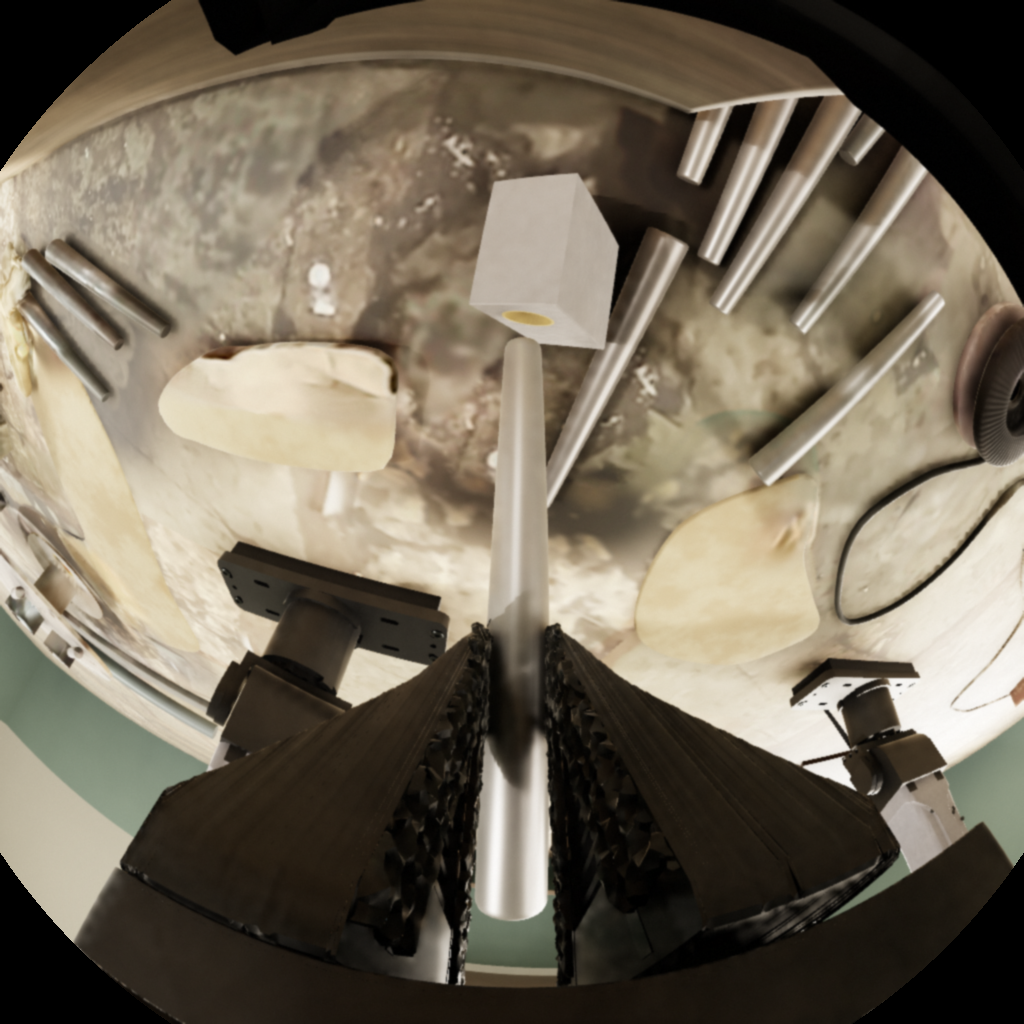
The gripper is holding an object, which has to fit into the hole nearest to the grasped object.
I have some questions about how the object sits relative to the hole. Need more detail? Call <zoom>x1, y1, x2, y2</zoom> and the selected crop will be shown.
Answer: <zoom>430, 210, 660, 440</zoom>
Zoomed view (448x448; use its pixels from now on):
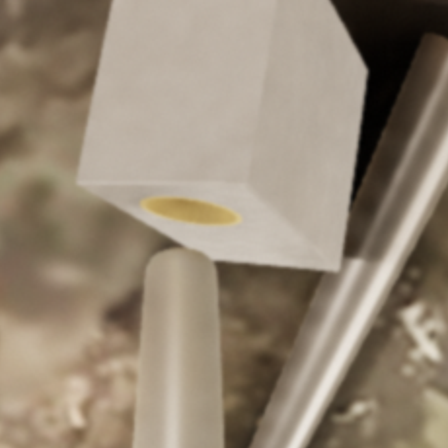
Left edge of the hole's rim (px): [144, 204]
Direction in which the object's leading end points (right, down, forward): [0.02, -0.97, 0.26]
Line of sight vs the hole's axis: 76°

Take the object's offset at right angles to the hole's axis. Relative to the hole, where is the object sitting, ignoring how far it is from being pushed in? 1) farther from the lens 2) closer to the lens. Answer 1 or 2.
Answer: 2

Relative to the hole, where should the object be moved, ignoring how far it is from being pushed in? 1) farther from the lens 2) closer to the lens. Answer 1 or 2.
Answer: 1
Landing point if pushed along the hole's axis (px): [191, 206]
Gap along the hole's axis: 10 mm
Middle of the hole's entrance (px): [190, 211]

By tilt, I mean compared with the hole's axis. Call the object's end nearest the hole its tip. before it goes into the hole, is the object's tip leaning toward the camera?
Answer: no

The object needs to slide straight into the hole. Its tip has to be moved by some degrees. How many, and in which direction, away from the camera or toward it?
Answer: 27 degrees, toward the camera.
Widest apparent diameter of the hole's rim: 93 px
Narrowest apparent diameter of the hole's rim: 22 px
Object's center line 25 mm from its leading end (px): [179, 413]
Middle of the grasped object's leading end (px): [181, 266]
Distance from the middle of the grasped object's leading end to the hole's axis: 4 mm
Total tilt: 28°
